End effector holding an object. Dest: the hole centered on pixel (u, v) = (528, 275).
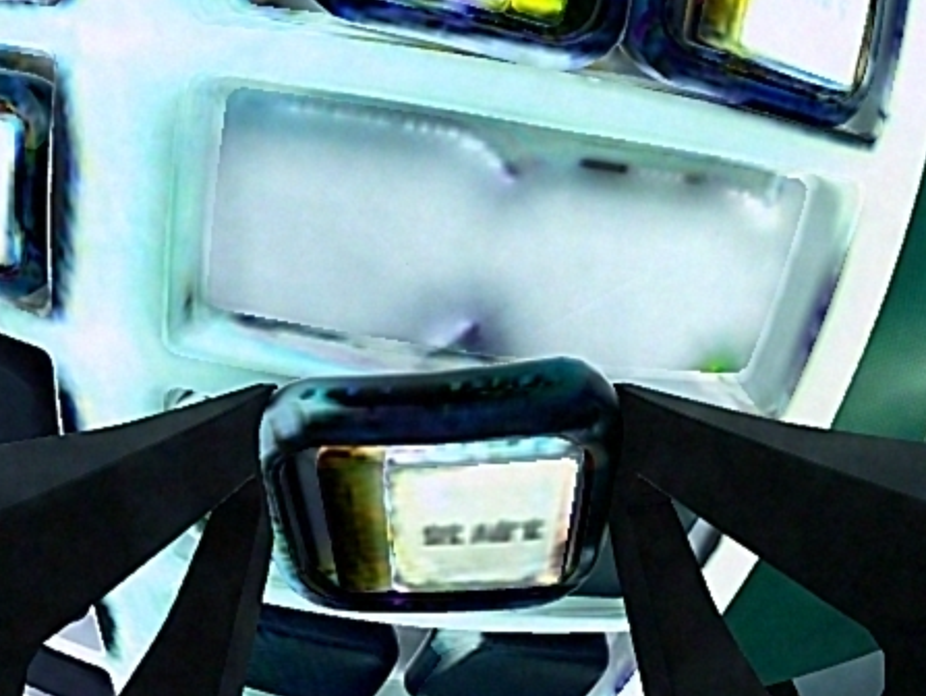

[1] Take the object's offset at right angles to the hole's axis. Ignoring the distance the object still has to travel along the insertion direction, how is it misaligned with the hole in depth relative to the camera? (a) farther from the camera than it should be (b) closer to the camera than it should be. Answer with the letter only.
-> a

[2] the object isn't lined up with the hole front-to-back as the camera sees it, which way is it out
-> back, away from the camera

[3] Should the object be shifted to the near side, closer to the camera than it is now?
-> Yes

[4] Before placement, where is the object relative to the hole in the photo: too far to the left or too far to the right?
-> It's too far to the left.
